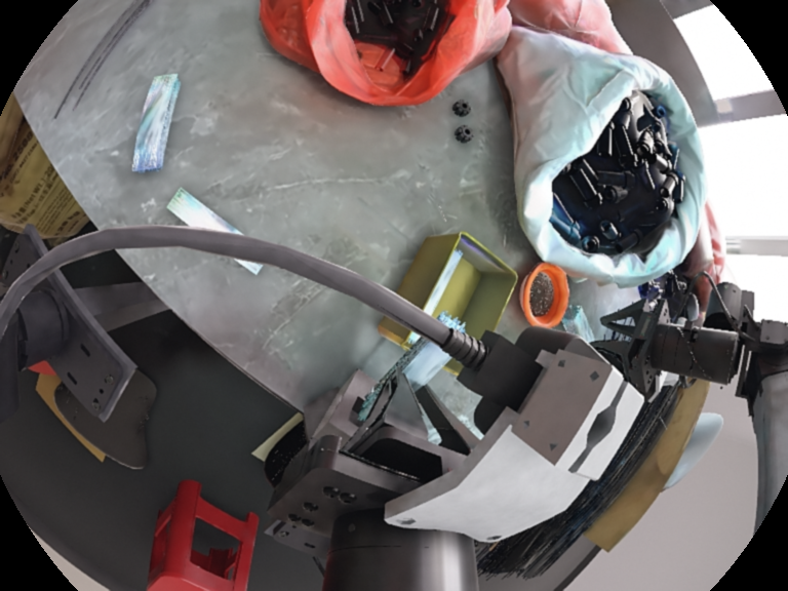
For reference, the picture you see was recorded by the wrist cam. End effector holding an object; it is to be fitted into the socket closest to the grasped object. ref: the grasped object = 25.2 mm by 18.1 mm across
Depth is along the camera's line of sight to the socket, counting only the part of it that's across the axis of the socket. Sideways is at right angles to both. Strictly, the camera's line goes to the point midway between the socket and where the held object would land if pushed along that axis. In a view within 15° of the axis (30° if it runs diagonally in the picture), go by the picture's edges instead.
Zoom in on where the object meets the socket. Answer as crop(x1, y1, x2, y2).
crop(300, 340, 460, 500)
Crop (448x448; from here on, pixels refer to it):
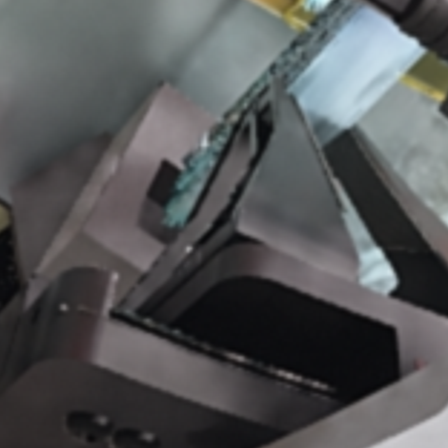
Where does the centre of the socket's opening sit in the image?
[179, 210]
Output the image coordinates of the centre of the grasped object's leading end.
[196, 207]
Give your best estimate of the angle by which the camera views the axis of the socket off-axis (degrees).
46°
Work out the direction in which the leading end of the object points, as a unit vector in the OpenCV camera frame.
[-0.55, 0.73, 0.41]
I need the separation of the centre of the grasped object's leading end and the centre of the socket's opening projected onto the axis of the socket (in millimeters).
3 mm
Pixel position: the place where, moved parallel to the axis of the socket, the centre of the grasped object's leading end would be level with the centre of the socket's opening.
[190, 212]
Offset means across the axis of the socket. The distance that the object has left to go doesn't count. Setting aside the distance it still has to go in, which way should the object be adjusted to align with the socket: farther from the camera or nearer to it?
Nearer
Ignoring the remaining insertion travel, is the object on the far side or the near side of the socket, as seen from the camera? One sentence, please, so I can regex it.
It is on the far side.
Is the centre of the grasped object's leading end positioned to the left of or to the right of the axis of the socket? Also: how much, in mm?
Right, 2 mm
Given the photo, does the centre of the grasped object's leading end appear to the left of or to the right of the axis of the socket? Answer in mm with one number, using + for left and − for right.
-2
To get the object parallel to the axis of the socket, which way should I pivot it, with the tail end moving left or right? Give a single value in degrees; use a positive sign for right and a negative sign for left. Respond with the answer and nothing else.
1
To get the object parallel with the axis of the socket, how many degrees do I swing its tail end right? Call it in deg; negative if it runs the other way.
1
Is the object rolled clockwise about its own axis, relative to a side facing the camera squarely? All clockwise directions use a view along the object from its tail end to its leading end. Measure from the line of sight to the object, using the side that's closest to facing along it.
No
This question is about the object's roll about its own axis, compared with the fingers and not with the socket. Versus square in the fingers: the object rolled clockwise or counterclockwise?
Clockwise
